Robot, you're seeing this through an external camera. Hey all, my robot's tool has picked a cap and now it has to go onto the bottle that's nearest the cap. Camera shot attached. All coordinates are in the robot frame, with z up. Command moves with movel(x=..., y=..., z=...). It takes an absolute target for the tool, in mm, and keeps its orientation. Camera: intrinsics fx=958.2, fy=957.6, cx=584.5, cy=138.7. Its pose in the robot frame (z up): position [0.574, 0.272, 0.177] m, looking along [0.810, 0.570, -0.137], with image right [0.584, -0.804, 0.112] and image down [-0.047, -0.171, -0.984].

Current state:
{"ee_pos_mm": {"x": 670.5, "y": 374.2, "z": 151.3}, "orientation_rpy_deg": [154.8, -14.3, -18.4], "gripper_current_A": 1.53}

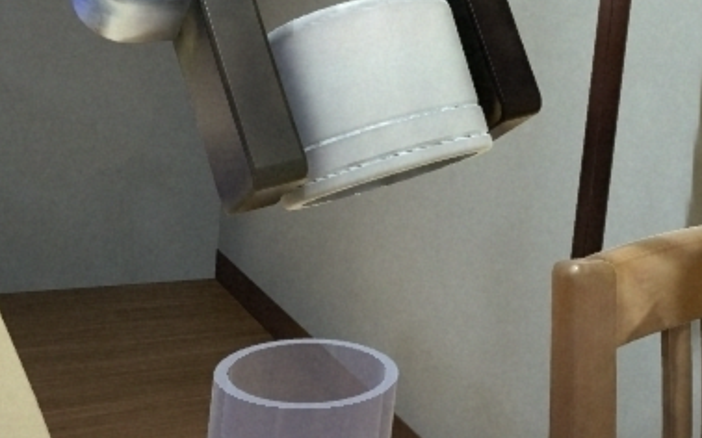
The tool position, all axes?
{"x": 670.5, "y": 374.2, "z": 151.3}
